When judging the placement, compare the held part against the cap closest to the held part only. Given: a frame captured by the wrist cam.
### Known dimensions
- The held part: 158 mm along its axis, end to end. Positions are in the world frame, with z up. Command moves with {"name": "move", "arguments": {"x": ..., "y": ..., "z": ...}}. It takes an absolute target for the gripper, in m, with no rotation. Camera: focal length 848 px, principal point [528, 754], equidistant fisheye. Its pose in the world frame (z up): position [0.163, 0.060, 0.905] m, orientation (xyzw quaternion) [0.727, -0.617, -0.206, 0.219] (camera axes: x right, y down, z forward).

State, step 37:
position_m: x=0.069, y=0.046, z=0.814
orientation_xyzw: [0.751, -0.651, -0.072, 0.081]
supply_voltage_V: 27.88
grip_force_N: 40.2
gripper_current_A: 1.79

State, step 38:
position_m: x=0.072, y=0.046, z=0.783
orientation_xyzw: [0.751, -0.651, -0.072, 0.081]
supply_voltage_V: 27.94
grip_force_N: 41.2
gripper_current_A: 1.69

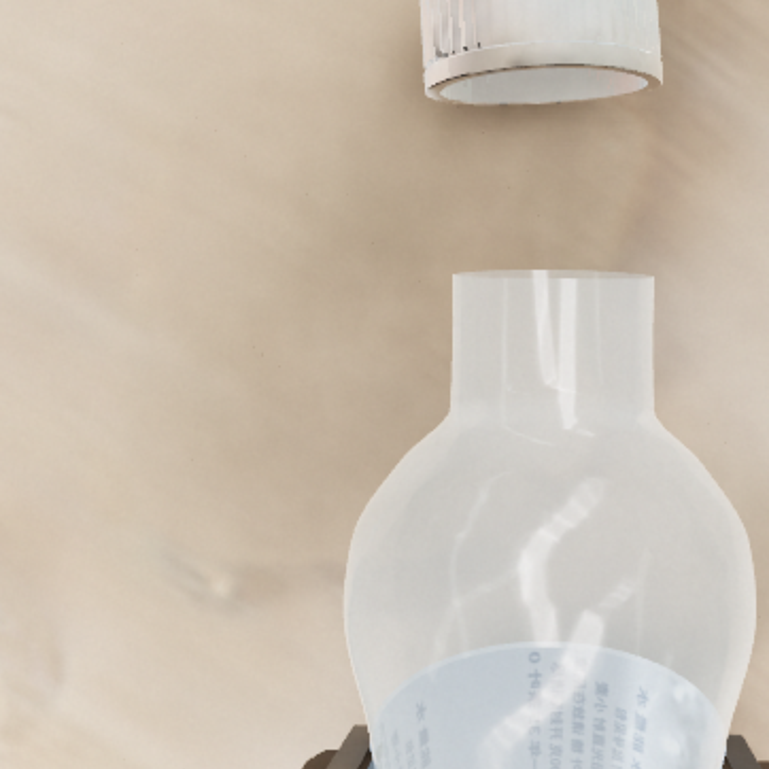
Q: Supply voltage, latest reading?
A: 27.94 V
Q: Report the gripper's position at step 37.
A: x=0.069, y=0.046, z=0.814
